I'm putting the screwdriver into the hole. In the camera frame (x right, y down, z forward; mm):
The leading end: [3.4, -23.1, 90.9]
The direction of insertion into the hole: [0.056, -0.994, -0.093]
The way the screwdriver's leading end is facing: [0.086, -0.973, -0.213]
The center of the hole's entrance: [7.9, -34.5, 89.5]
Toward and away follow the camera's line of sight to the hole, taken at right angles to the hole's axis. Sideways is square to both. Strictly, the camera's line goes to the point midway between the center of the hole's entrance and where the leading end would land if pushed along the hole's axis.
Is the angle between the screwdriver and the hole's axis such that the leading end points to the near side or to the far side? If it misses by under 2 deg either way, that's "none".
Near side

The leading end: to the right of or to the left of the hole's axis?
Left

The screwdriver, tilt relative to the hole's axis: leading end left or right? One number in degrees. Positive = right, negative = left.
+2
